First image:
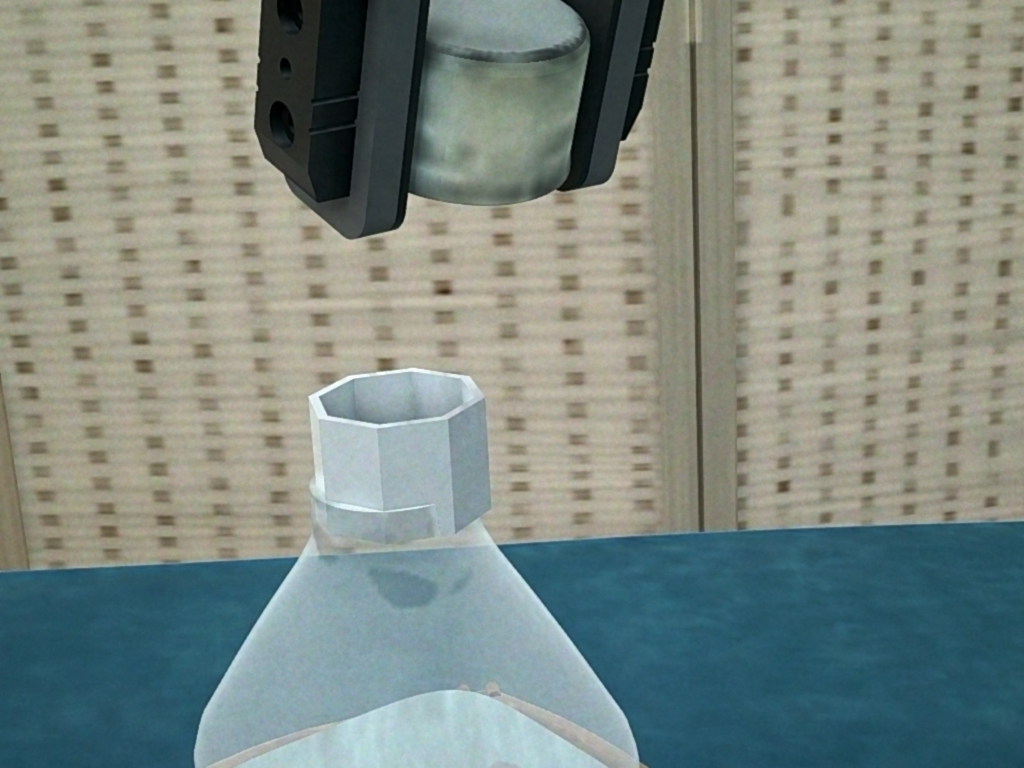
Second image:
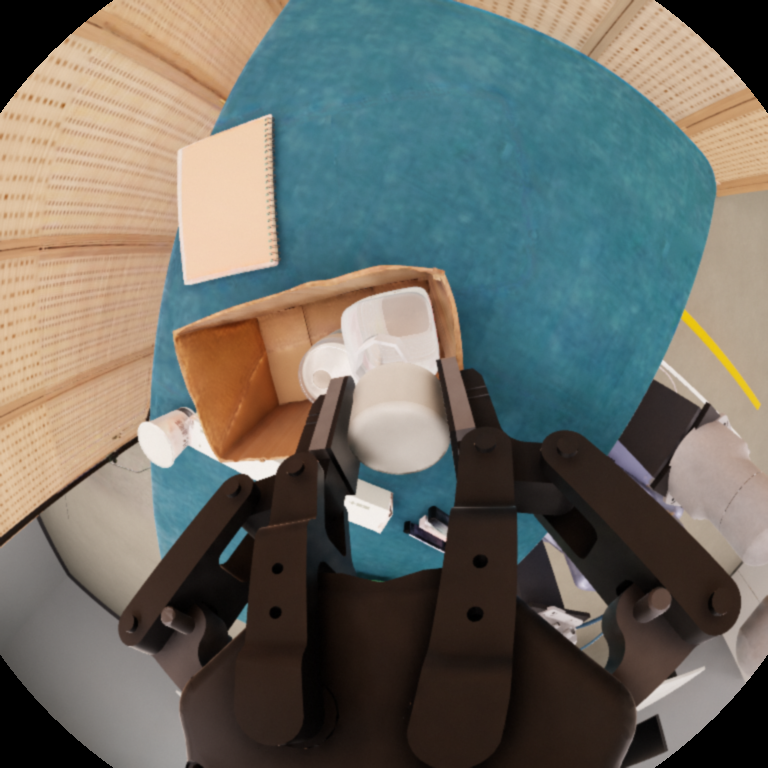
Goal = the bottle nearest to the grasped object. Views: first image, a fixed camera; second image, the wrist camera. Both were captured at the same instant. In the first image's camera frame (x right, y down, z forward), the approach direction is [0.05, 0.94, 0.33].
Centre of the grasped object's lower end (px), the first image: (457, 151)
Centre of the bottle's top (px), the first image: (396, 396)
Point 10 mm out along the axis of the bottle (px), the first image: (391, 331)
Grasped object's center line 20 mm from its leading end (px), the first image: (477, 20)
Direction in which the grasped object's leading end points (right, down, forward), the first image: [-0.15, 0.82, 0.55]
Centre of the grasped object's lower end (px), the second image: (399, 400)
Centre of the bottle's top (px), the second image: (380, 368)
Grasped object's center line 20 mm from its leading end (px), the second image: (398, 442)
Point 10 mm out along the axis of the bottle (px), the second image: (376, 374)
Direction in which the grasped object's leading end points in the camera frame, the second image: [0.04, -0.60, 0.80]
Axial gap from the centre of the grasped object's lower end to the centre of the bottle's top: 0.0352 m
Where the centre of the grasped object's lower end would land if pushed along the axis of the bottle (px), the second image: (405, 371)
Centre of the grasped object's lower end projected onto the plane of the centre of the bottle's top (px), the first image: (472, 384)

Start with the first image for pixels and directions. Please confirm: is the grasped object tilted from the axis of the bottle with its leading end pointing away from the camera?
Yes

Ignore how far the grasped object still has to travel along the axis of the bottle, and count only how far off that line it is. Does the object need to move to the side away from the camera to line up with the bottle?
No

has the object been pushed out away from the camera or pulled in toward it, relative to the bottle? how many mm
pushed out away from the camera, 3.1 mm

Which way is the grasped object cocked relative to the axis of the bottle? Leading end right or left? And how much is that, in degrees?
Left, 10°

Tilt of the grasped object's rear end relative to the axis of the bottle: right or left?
Right

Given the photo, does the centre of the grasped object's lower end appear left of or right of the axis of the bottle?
Right

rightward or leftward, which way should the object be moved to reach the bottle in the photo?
leftward

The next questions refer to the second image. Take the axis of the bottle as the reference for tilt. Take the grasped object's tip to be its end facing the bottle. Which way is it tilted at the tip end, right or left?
left

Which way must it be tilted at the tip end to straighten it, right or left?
right

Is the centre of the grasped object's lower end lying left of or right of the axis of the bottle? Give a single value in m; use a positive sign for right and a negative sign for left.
0.0114

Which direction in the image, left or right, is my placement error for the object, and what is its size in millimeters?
Right, 11.4 mm

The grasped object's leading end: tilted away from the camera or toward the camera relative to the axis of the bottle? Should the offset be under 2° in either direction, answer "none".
Toward

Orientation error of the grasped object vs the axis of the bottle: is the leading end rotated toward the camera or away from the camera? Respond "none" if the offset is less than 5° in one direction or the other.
Toward
